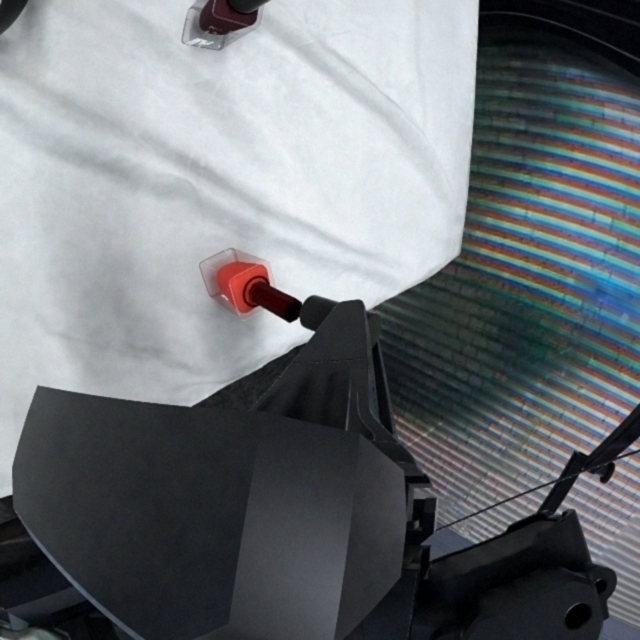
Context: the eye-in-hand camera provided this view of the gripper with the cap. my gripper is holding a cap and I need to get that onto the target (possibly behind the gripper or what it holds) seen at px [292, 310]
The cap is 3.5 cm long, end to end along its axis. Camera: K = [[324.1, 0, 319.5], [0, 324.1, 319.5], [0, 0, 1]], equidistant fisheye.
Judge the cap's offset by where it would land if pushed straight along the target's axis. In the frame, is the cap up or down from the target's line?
It's up from the line in the frame.
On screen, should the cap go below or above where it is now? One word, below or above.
below
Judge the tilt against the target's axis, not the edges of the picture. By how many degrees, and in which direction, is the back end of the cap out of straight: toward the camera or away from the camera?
3°, away from the camera
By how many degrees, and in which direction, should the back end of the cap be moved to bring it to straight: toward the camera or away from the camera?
3°, toward the camera
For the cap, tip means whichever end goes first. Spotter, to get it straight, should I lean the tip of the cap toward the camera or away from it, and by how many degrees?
Away from the camera, 3°
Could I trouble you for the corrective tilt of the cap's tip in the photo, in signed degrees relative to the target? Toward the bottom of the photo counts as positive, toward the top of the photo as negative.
-6°
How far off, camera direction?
5.0 mm too far from the camera.
